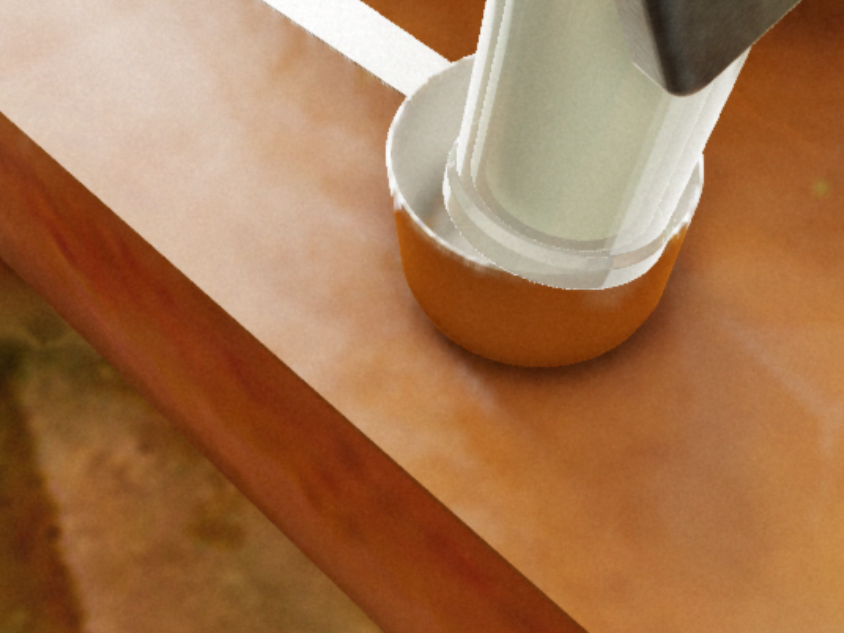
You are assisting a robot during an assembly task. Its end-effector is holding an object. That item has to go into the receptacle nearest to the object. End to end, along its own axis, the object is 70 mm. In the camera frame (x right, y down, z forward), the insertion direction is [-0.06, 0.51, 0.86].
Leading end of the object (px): (556, 206)
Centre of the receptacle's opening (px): (546, 150)
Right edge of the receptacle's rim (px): (699, 168)
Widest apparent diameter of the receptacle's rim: 308 px
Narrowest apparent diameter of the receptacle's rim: 223 px
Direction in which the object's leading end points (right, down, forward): [-0.22, 0.60, 0.77]
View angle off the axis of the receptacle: 45.7 degrees
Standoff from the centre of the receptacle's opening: 12.6 mm
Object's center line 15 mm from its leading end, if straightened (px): (567, 127)
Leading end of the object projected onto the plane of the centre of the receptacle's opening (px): (549, 261)

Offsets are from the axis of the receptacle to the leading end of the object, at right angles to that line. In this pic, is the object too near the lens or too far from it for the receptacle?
Too near

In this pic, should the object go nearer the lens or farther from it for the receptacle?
Farther

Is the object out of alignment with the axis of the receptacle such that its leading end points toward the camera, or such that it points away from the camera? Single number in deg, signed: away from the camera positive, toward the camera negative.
-7.9

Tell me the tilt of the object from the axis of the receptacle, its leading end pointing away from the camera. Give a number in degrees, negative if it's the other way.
-7.9

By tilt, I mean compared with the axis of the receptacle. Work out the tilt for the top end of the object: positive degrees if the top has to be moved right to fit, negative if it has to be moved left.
-8.5°

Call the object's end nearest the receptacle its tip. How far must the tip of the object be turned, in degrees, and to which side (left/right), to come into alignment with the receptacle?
8.5 degrees, right
